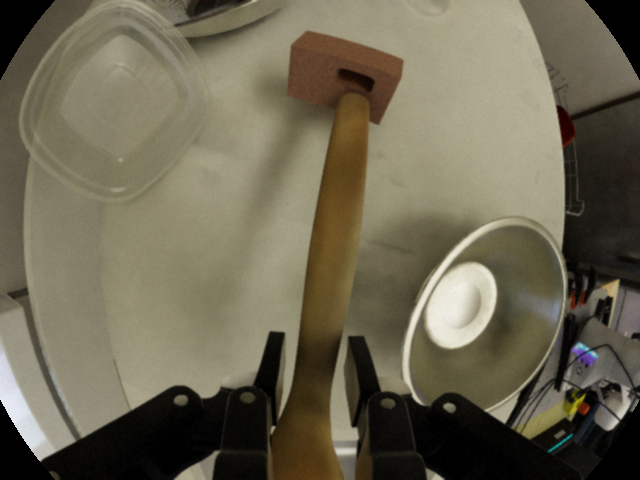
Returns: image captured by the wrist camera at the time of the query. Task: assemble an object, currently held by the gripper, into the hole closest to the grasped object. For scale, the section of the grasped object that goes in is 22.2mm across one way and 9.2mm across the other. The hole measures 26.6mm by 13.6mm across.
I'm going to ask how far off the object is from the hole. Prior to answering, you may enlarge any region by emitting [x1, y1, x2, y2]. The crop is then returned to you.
[280, 50, 440, 210]
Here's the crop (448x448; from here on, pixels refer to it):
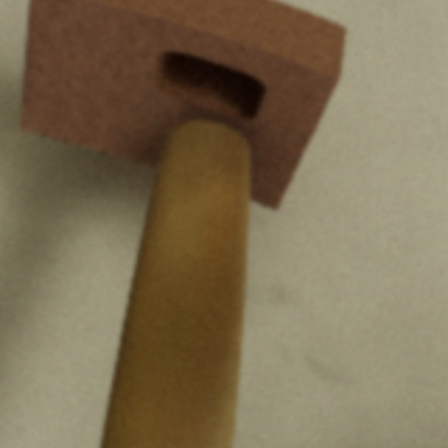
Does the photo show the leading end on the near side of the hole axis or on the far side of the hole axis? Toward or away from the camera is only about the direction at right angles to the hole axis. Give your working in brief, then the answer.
Leading end at (208, 134), hole at (208, 84)
Gap along the axis ≈ 3.6 mm
Pushed straight in, it lands at (211, 127)
Its miss has a component of 38.8 px to the far side
Scale that way ≈ 3.22 px/mm
Offset = 38.8 / 3.22 = 12.0 mm
Answer: far side
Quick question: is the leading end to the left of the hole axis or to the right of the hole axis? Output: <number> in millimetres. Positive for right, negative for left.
4.6
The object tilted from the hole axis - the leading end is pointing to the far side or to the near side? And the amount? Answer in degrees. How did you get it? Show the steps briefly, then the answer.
Leading end at (208, 134)
50 mm back along its center line: (188, 287)
If it were straight, that would be at (157, 265)
The difference has a component of 12.2 px to the far side
At about 3.25 px/mm, that's 12.2 / 3.25 = 3.8 mm
Its rear end leans asin(3.8 / 50) = 4° that way, so its leading end points to the near side
Answer: near side, 4°
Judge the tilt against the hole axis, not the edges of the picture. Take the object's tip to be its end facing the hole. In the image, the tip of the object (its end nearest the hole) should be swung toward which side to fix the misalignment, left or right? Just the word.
right
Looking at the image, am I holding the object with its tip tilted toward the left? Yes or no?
Yes
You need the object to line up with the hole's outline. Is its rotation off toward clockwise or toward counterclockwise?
It's off toward counterclockwise.
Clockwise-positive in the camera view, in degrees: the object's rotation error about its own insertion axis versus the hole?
-8°
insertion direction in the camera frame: [0.29, -0.89, 0.36]
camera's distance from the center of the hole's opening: 17.7 cm
